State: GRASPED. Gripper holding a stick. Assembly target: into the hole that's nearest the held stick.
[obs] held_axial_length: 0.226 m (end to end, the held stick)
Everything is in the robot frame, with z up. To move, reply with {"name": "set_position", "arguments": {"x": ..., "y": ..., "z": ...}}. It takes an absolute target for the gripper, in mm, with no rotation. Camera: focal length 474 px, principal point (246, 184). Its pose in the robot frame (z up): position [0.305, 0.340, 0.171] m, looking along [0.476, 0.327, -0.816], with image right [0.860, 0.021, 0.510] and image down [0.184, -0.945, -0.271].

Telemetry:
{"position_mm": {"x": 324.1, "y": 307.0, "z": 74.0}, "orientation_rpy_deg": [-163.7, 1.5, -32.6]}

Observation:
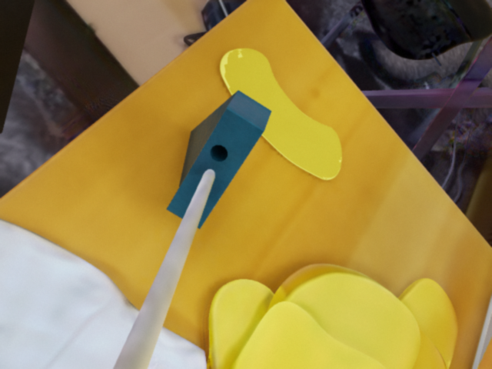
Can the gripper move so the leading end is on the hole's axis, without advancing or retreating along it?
{"name": "set_position", "arguments": {"x": 323.7, "y": 312.5, "z": 81.0}}
